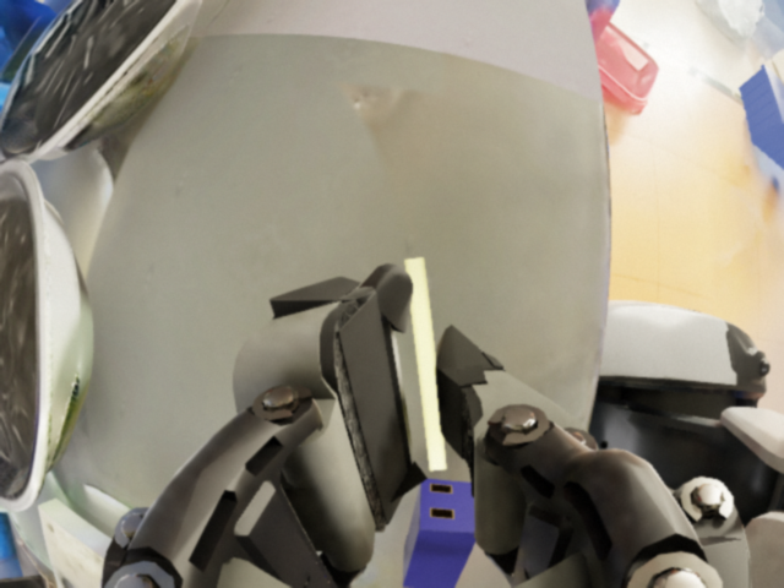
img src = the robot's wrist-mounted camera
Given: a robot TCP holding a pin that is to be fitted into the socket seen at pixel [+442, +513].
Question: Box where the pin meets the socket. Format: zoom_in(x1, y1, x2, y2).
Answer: zoom_in(310, 330, 520, 540)
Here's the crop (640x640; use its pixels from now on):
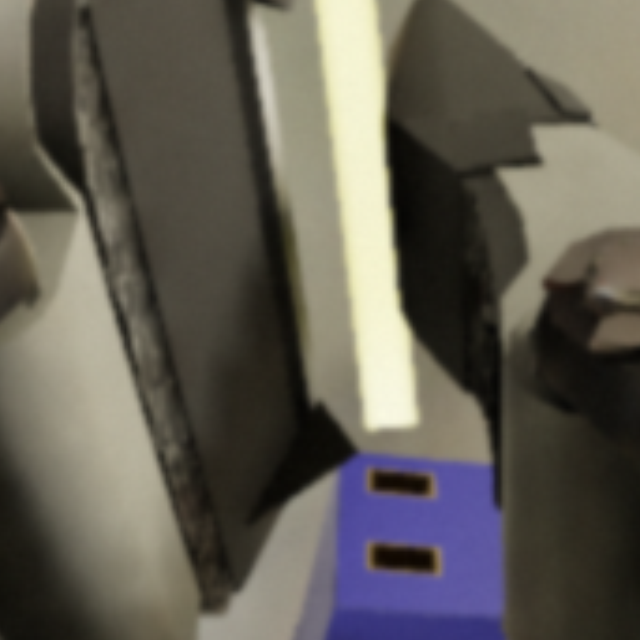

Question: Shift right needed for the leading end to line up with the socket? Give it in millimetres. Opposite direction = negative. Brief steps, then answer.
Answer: Leading end at (391,422), socket at (403,558)
Gap along the axis ≈ 21.5 mm
Pushed straight in, it lands at (356,555)
Its miss has a component of 46.2 px left
Scale that way ≈ 8.58 px/mm
Offset = 46.2 / 8.58 = 5.4 mm
Answer: +5.4

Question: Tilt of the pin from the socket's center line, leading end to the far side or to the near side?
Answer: near side

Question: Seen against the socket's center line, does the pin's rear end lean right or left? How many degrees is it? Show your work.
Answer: Leading end at (391,422)
30 mm back along its center line: (364,164)
If it were straight, that would be at (447,177)
The difference has a component of 85.5 px left
At about 10.51 px/mm, that's 85.5 / 10.51 = 8.1 mm
Its rear end leans asin(8.1 / 30) = 16° that way, so its leading end points right
Answer: 16° left

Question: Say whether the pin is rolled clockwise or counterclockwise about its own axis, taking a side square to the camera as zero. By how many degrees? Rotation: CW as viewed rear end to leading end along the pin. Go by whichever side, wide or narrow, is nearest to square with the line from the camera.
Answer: Unclear from this view: somewhere between 4° clockwise and 24° counterclockwise. A closer look or another angle would help.
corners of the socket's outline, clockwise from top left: (371,543), (435,549), (436,573), (371,567)
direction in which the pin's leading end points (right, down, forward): [0.13, 0.99, 0.08]
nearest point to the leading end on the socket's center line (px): (442,425)
